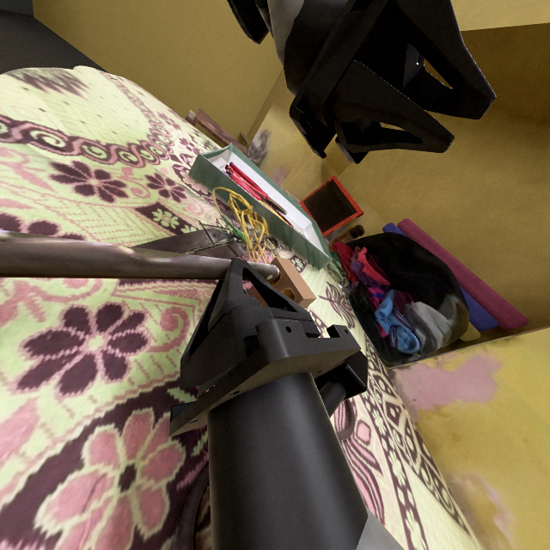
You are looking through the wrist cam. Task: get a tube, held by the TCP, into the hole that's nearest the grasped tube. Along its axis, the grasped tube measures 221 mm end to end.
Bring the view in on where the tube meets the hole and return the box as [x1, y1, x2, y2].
[210, 220, 310, 320]
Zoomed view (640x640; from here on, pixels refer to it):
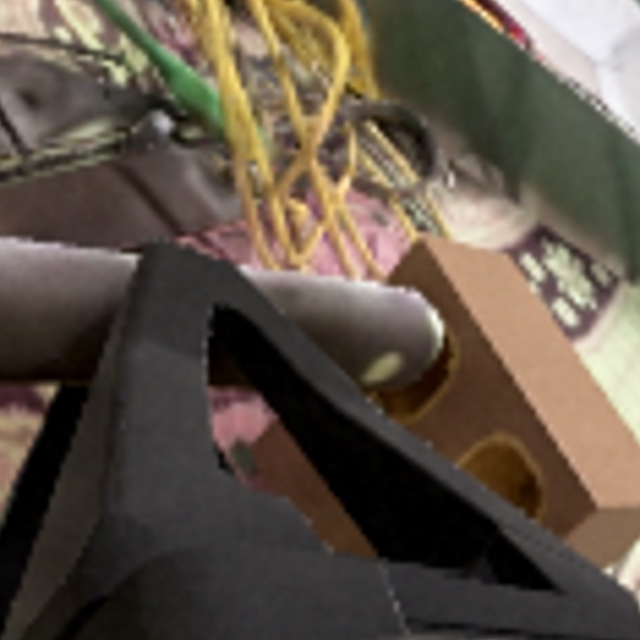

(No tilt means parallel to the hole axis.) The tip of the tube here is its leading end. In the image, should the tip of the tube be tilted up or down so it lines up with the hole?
down

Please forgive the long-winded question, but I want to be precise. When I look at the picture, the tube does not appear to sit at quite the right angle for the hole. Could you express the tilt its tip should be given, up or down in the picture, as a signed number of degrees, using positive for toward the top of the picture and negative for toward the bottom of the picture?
-3°

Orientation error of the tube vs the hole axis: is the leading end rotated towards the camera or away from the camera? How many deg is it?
away, 5°

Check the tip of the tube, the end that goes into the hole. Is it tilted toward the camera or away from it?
Away from it

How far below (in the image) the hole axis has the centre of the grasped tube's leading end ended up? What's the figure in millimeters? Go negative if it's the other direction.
-4

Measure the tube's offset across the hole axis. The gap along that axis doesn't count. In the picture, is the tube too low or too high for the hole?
It's too high in the picture.

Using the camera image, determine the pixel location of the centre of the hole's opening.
[410, 364]

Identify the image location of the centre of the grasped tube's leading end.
[406, 341]

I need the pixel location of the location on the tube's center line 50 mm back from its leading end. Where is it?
[200, 327]

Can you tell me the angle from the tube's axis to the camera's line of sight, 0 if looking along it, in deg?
39°

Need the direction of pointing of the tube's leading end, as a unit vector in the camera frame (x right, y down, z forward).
[0.61, 0.03, 0.79]

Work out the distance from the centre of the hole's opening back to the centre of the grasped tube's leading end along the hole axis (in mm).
2 mm

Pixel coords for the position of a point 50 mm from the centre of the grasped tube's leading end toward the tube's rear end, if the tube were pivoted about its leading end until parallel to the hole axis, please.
[183, 309]

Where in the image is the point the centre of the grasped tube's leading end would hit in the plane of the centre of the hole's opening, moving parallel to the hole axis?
[414, 342]

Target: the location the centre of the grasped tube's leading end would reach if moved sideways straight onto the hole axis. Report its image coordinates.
[402, 363]
